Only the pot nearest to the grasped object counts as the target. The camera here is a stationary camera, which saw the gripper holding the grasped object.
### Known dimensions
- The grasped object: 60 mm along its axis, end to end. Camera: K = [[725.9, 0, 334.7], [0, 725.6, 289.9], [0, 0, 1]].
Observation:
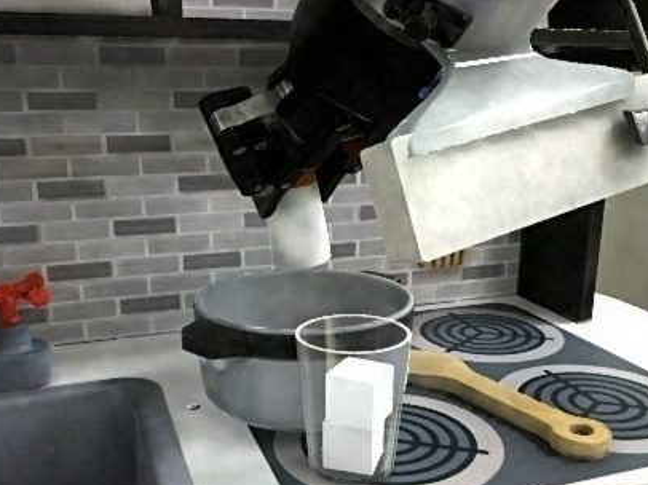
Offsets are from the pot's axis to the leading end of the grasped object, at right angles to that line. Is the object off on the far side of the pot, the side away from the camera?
Yes
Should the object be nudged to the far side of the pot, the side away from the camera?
No
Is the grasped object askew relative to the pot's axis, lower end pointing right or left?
Right
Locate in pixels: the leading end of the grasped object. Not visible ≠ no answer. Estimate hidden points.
[302, 260]
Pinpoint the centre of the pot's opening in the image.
[304, 295]
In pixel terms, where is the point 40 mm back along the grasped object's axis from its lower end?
[291, 193]
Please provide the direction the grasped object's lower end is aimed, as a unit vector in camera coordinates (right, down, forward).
[0.12, 0.93, 0.35]
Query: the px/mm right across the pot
1.8
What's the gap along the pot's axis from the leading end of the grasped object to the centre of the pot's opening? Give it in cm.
1.8 cm
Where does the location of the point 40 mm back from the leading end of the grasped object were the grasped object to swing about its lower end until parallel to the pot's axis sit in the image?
[301, 191]
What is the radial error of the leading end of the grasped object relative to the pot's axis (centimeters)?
1.0 cm
